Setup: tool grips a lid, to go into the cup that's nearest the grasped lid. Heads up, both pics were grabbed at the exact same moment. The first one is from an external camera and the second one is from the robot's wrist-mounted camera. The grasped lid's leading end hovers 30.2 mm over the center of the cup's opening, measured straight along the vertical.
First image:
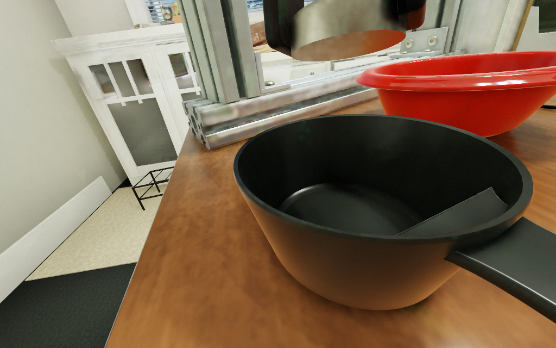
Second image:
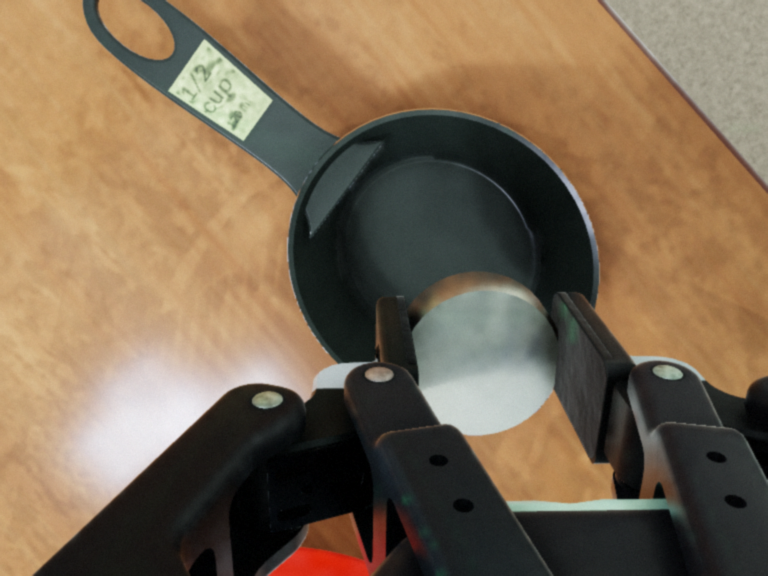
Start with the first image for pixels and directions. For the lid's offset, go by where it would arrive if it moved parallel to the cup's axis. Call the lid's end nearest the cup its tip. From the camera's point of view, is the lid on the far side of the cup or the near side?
The far side

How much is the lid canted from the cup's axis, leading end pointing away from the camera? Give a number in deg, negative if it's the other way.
-12

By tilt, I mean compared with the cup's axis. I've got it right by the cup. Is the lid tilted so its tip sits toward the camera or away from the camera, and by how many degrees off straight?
Tip toward the camera, 12°

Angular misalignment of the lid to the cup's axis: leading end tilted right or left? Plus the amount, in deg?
2° right

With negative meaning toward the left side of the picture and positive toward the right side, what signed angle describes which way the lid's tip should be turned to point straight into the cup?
-2°
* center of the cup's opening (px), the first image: [348, 147]
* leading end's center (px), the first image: [344, 49]
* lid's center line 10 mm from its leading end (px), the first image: [344, 16]
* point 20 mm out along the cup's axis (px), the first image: [351, 87]
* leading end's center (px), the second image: [473, 346]
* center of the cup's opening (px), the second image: [442, 264]
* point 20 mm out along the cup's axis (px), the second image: [446, 273]
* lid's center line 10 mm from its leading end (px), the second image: [480, 364]
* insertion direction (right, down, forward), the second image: [0.04, -0.14, 0.99]
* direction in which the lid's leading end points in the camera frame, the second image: [-0.04, -0.33, 0.94]
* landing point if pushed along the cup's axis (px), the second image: [464, 323]
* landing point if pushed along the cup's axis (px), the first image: [342, 130]

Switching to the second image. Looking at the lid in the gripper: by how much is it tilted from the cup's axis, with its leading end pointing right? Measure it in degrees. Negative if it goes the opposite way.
-5

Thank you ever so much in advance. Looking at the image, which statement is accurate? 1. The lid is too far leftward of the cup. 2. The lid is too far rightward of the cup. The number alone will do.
2

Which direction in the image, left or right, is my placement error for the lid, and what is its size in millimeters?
Right, 6 mm
